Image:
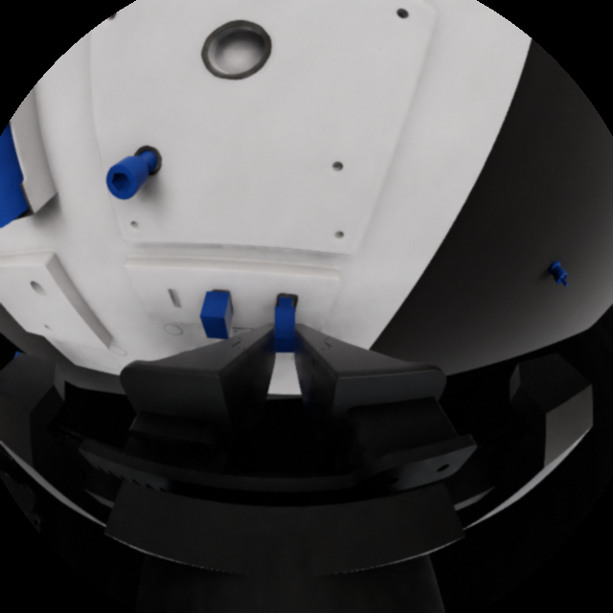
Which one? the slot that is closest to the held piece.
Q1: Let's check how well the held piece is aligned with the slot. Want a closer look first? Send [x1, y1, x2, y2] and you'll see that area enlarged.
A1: [240, 260, 360, 380]
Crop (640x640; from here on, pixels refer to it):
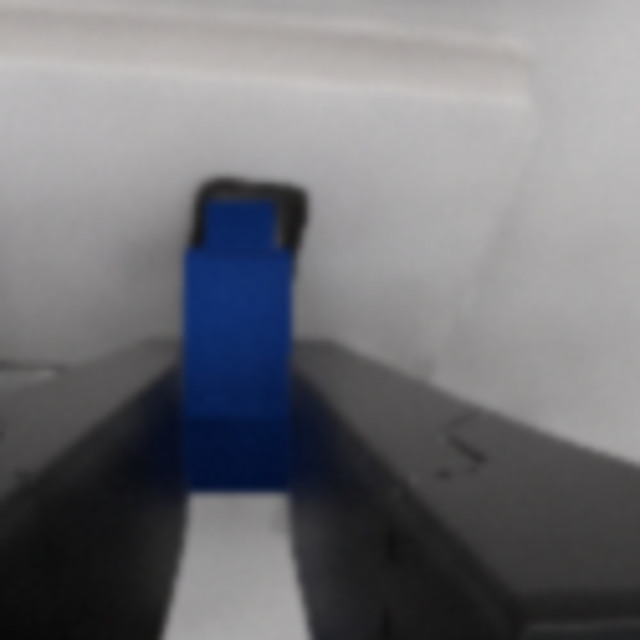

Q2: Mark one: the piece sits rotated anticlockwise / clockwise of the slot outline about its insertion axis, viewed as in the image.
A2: anticlockwise

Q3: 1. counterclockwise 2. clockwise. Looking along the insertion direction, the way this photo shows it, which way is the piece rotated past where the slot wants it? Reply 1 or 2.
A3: 1

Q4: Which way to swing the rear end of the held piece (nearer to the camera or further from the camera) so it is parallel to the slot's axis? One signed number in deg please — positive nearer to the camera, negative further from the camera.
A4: -16

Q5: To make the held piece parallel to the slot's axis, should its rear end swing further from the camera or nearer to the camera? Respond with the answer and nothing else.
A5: Further

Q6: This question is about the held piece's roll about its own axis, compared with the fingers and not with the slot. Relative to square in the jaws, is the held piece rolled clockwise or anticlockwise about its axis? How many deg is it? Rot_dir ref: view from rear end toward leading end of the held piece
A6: 0°

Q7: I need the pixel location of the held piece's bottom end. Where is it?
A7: (241, 274)

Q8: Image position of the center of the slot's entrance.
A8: (244, 253)

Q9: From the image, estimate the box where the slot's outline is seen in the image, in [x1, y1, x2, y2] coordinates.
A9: [202, 191, 292, 309]

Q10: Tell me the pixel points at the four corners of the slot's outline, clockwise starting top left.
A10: (216, 191), (292, 196), (270, 309), (202, 305)

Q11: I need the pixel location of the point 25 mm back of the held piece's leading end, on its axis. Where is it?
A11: (237, 445)

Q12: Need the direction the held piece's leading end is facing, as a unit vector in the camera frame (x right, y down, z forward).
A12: [-0.05, -0.59, 0.81]

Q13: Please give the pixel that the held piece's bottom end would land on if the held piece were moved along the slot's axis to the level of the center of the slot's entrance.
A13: (241, 254)
